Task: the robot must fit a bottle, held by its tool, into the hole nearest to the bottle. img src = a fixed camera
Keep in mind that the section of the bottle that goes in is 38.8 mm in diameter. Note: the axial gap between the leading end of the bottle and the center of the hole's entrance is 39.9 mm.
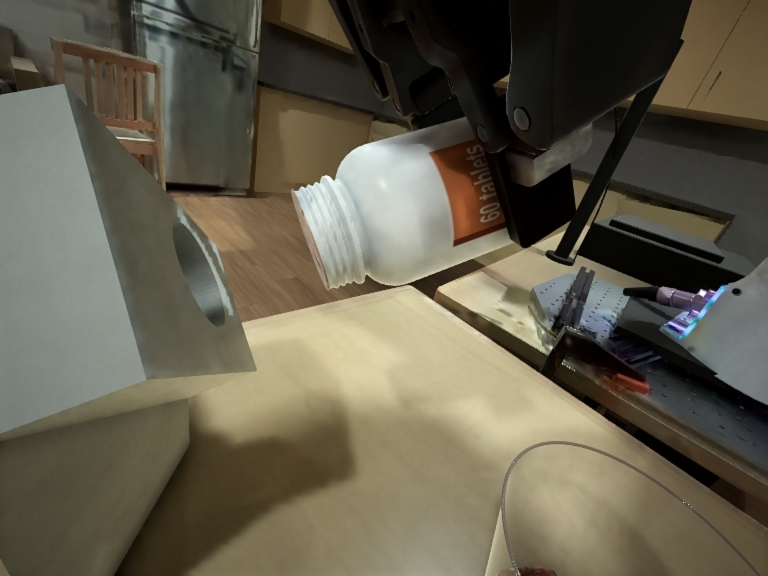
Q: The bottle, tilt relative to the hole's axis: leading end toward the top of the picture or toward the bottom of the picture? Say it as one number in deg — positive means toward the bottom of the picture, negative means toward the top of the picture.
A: 1.0
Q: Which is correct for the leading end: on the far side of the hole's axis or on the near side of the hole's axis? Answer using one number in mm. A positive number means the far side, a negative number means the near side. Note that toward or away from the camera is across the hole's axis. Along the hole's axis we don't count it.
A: -17.3
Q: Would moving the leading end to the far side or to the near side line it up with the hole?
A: Far side
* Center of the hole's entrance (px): [201, 275]
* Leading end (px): [309, 241]
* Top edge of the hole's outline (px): [178, 221]
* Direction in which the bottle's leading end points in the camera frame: [-0.91, 0.35, -0.22]
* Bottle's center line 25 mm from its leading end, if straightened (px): [376, 221]
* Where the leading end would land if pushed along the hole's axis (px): [188, 279]
